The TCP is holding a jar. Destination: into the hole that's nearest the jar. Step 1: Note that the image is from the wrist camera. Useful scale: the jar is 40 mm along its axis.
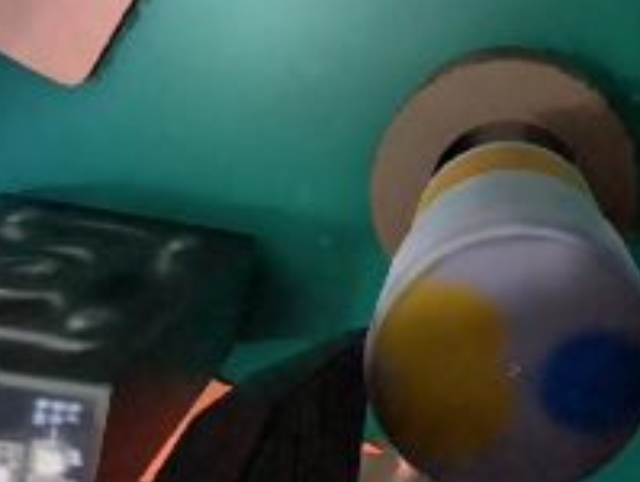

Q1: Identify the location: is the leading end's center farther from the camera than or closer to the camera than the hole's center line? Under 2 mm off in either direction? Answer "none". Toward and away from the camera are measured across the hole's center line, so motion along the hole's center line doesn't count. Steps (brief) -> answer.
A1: Leading end at (507,226), hole at (506,192)
Gap along the axis ≈ 25.0 mm
Pushed straight in, it lands at (506,176)
Its miss has a component of 16.6 px closer to the camera
Scale that way ≈ 4.52 px/mm
Offset = 16.6 / 4.52 = 3.7 mm
Final answer: closer

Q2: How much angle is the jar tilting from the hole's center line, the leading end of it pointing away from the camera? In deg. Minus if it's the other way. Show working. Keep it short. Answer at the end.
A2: Leading end at (507,226)
30 mm back along its center line: (508,324)
If it were straight, that would be at (508,329)
The difference has a component of 4.9 px closer to the camera
At about 7.63 px/mm, that's 4.9 / 7.63 = 0.6 mm
Its rear end leans asin(0.6 / 30) = 1° that way, so its leading end points farther from the camera
Final answer: 1

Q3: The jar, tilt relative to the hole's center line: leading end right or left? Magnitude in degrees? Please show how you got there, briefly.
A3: Leading end at (507,226)
30 mm back along its center line: (508,324)
If it were straight, that would be at (508,329)
The difference has a component of 0.2 px left
At about 8.08 px/mm, that's 0.2 / 8.08 = 0.0 mm
Its rear end leans asin(0.0 / 30) = 0° that way
Final answer: 0 degrees
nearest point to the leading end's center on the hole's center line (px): (507,246)
